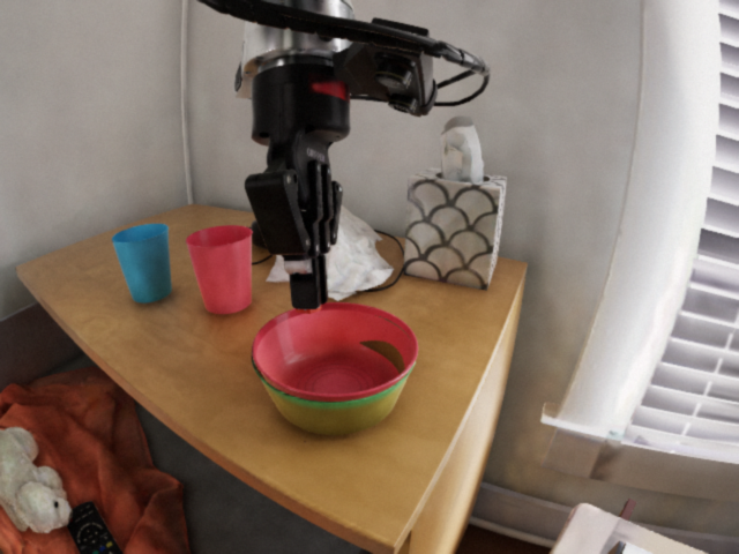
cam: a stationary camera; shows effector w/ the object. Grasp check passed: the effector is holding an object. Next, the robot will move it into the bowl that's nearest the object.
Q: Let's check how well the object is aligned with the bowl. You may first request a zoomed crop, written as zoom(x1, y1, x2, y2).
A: zoom(110, 174, 490, 554)
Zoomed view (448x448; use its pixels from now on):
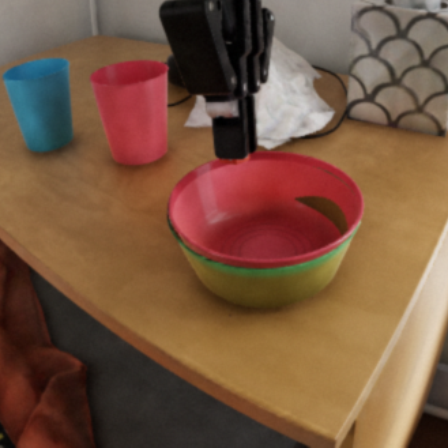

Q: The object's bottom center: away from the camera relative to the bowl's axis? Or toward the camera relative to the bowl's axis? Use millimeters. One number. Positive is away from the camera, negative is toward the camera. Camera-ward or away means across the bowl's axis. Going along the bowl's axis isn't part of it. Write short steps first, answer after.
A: Bottom at (234, 161), bowl at (265, 197)
Gap along the axis ≈ 11.1 mm
Pushed straight in, it lands at (235, 176)
Its miss has a component of 22.6 px away from the camera
Scale that way ≈ 0.83 px/mm
Offset = 22.6 / 0.83 = 27.2 mm
Answer: 27.2

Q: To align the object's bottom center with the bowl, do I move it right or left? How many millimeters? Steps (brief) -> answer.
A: Bottom at (234, 161), bowl at (265, 197)
Gap along the axis ≈ 11.1 mm
Pushed straight in, it lands at (235, 176)
Its miss has a component of 28.5 px left
Scale that way ≈ 1.55 px/mm
Offset = 28.5 / 1.55 = 18.4 mm
Answer: right, 18.4 mm

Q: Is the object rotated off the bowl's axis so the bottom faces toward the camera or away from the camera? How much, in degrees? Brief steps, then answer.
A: If it were straight, the object would be seen about 61° from end-on
It's seen about 76° from end-on
Its upper end leans 76 - 61 = 15° away from the camera, so its bottom points toward the camera
Answer: toward, 15°

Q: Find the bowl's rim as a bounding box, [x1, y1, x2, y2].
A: [171, 153, 360, 258]

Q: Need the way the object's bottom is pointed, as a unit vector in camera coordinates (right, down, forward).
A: [0.05, 0.99, 0.16]
